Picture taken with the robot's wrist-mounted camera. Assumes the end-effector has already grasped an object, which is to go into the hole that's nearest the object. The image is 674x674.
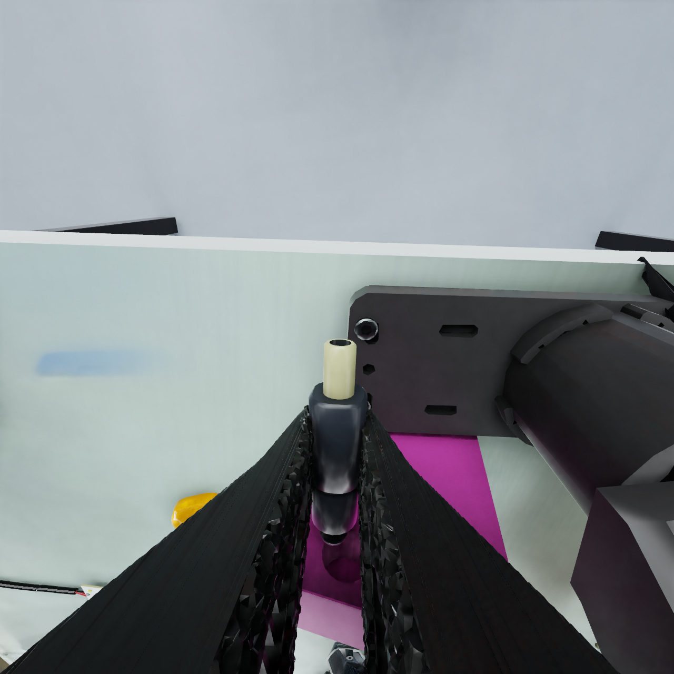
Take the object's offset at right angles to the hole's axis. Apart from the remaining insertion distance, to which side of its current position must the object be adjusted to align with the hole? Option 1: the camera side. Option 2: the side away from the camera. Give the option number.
1
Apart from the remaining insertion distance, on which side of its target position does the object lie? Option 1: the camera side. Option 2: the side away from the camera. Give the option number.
2
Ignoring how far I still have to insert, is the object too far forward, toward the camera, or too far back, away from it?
It's too far back.
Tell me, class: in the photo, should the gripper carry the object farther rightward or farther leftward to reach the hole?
It should carry it farther rightward.
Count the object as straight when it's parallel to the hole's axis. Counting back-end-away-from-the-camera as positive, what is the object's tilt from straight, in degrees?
9 degrees
